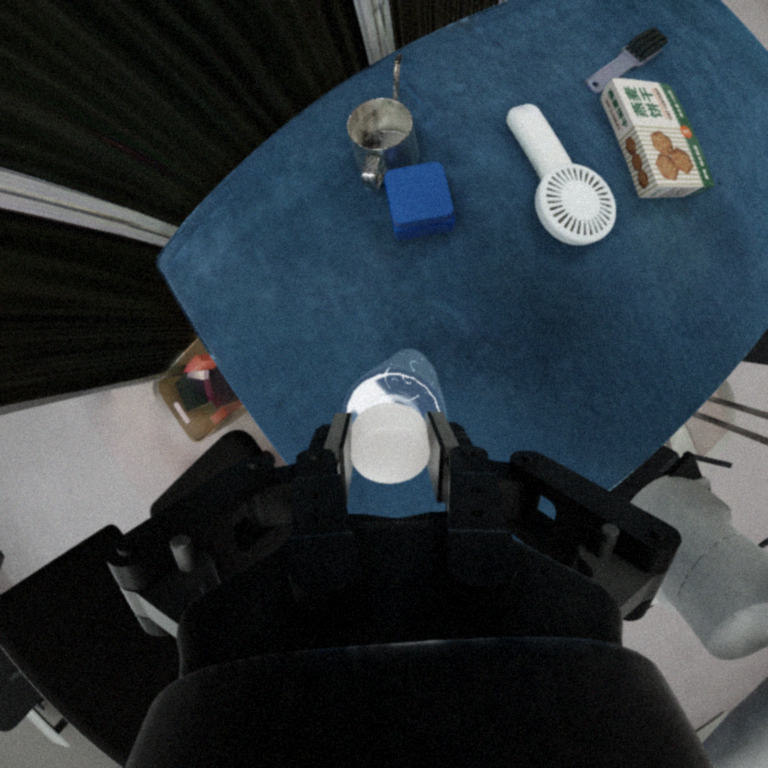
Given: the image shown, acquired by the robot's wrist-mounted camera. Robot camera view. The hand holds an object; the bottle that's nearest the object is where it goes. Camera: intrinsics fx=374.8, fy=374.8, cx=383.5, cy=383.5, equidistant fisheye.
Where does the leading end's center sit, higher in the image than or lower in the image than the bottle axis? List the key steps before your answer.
Leading end at (389, 433), bottle at (392, 425)
Gap along the axis ≈ 32.0 mm
Pushed straight on, it lands at (395, 416)
Its miss has a component of 9.0 px toward the top of the picture
Scale that way ≈ 1.93 px/mm
Offset = 9.0 / 1.93 = 4.7 mm
Answer: higher

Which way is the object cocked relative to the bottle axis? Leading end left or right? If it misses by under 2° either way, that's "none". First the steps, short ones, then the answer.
Leading end at (389, 433)
10 mm back along its center line: (390, 449)
If it were straight, that would be at (386, 440)
The difference has a component of 3.4 px right
At about 2.52 px/mm, that's 3.4 / 2.52 = 1.3 mm
Its rear end leans asin(1.3 / 10) = 7° that way, so its leading end points left
Answer: left

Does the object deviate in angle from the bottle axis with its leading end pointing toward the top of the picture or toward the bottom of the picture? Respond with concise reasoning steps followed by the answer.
Leading end at (389, 433)
10 mm back along its center line: (390, 449)
If it were straight, that would be at (386, 440)
The difference has a component of 9.8 px toward the bottom of the picture
At about 2.4 px/mm, that's 9.8 / 2.4 = 4.1 mm
Its rear end leans asin(4.1 / 10) = 24° that way, so its leading end points toward the top of the picture
Answer: up

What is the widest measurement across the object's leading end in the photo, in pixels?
76 px

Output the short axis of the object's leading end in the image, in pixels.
58 px

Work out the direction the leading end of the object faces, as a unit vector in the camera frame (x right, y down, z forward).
[-0.03, -0.53, 0.85]

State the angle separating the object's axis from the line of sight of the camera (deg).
40°
